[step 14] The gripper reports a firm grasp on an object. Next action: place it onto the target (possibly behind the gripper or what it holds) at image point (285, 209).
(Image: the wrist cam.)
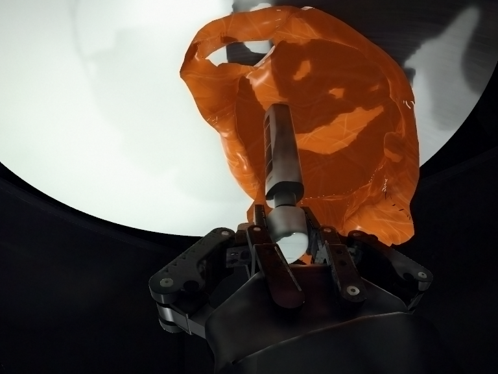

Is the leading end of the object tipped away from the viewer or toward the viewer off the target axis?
away
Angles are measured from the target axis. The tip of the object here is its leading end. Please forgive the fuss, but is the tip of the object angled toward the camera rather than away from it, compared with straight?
No
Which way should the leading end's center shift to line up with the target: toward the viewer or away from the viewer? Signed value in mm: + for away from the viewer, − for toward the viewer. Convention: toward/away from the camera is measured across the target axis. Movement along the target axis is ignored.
8.1
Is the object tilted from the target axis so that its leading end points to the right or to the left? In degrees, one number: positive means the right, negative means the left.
-2
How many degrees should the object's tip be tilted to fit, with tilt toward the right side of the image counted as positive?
2°
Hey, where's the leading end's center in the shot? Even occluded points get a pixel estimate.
(283, 225)
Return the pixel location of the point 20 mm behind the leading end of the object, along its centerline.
(285, 249)
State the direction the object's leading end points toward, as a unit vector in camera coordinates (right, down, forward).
[0.02, -0.70, 0.71]
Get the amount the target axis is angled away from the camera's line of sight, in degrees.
64°
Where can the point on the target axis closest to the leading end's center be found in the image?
(286, 229)
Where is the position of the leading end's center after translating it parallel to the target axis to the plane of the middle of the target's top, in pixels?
(281, 204)
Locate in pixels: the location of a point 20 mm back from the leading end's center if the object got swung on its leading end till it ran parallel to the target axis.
(284, 252)
